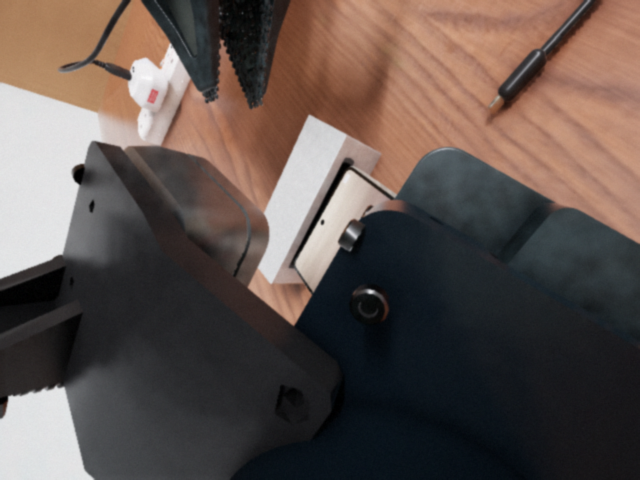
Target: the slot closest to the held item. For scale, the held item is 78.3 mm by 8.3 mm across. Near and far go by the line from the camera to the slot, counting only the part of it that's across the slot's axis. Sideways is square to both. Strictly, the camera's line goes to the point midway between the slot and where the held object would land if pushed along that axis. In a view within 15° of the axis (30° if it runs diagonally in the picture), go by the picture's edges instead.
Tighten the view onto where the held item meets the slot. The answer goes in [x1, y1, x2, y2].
[200, 60, 420, 280]
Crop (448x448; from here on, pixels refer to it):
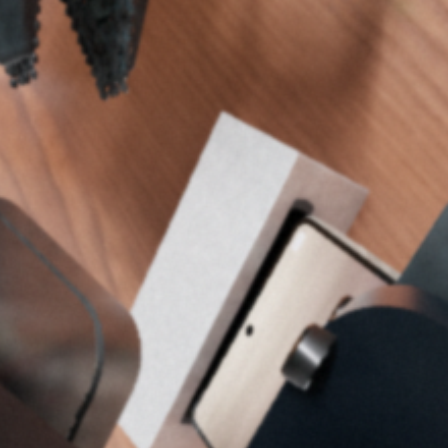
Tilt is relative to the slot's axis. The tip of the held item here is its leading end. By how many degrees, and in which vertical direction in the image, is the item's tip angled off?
5° up
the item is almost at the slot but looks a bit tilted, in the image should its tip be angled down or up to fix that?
its tip should be angled down.
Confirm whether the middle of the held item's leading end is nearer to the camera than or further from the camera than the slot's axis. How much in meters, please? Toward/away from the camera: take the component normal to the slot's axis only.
0.0050 m nearer
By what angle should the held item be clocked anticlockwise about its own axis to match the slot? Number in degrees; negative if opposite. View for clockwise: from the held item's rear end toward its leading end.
0
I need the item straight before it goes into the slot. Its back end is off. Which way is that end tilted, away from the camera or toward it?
Toward the camera.
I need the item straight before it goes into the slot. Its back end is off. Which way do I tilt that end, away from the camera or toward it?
Away from the camera.
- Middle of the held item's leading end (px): (249, 322)
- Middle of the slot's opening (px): (244, 319)
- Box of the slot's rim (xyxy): [183, 207, 309, 417]
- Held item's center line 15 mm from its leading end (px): (273, 347)
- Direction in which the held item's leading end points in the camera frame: [-0.47, -0.56, 0.69]
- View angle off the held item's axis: 44°
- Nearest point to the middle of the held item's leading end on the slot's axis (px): (256, 329)
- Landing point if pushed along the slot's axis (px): (237, 311)
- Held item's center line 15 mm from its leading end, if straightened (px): (278, 346)
